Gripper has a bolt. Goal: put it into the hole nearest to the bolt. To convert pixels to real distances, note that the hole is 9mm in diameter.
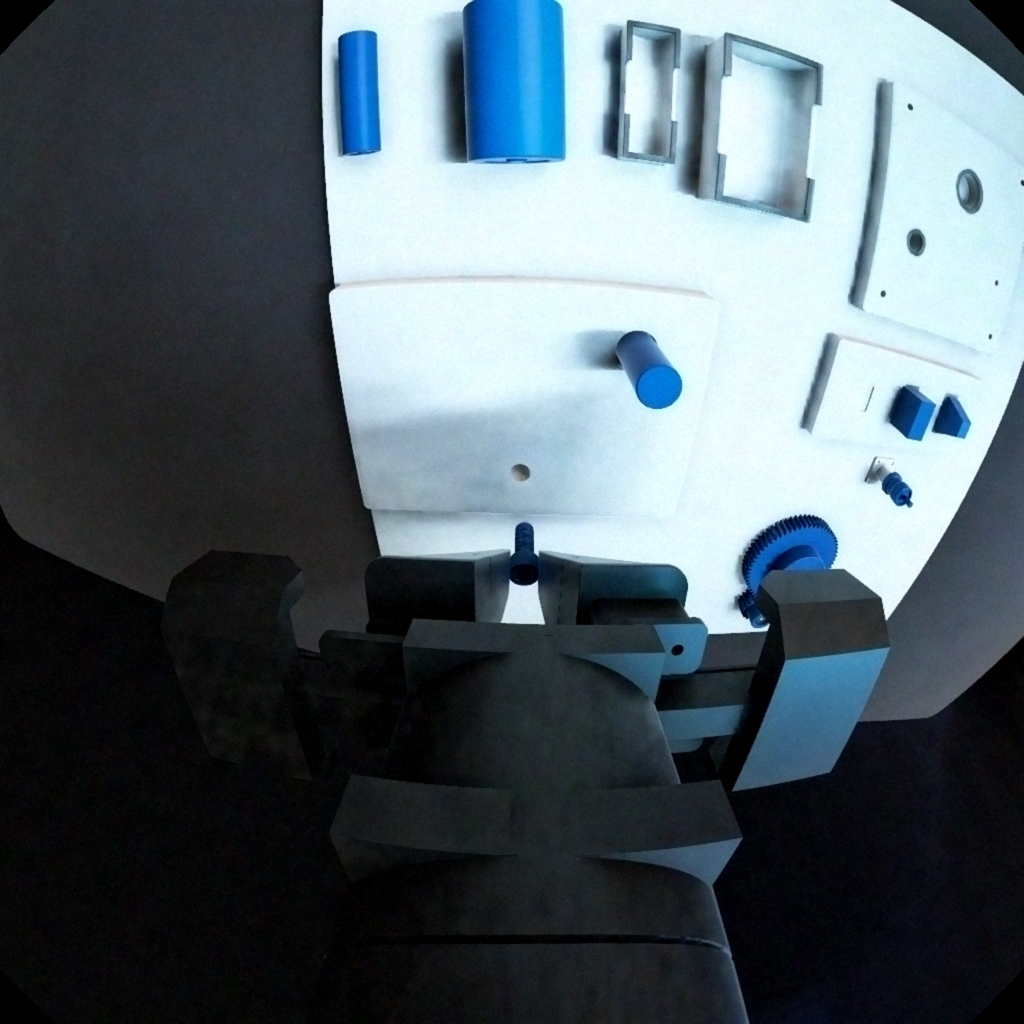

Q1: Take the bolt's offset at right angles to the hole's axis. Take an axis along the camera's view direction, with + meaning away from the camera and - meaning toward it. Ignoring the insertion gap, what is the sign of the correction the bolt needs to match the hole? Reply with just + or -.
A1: -

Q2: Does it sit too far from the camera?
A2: Yes.

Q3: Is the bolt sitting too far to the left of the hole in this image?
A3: No

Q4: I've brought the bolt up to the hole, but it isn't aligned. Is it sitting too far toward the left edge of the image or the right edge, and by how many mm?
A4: The right edge, 2.6 mm
